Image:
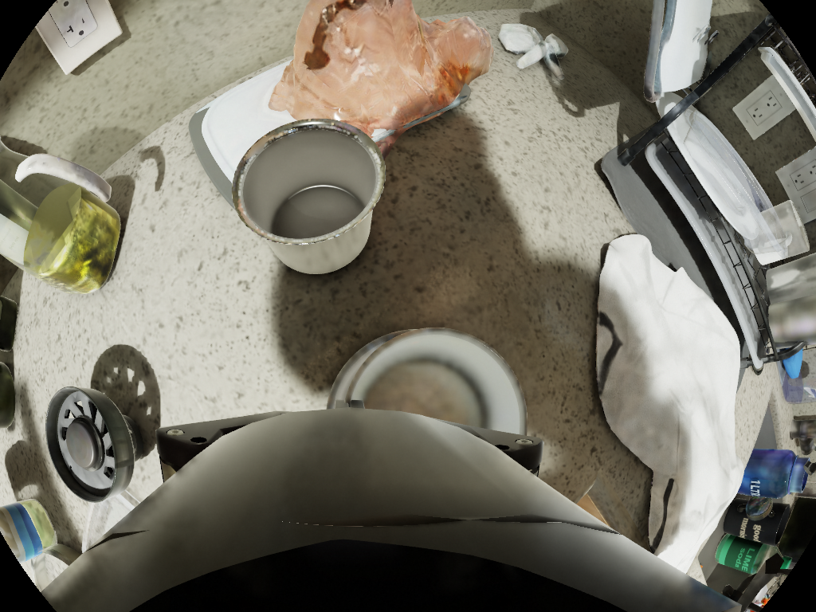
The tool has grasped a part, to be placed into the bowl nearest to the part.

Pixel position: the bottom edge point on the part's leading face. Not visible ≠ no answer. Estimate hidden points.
(424, 488)
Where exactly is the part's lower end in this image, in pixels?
(422, 423)
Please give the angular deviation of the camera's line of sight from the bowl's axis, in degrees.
13°
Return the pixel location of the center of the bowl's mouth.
(420, 421)
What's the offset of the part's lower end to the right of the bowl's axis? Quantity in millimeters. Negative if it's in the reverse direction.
0
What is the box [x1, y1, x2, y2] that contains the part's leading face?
[354, 358, 483, 488]
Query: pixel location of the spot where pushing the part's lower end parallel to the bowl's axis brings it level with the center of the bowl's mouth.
(419, 421)
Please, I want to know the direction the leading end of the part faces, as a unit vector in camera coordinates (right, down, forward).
[-0.24, 0.34, 0.91]
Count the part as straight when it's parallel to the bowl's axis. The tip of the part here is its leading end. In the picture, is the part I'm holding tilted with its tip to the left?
Yes
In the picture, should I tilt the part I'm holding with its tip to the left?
No
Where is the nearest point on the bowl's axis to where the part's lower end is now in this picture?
(423, 423)
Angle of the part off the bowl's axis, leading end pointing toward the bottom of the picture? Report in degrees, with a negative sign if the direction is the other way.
7
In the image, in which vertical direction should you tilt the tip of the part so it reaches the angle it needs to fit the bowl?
Up
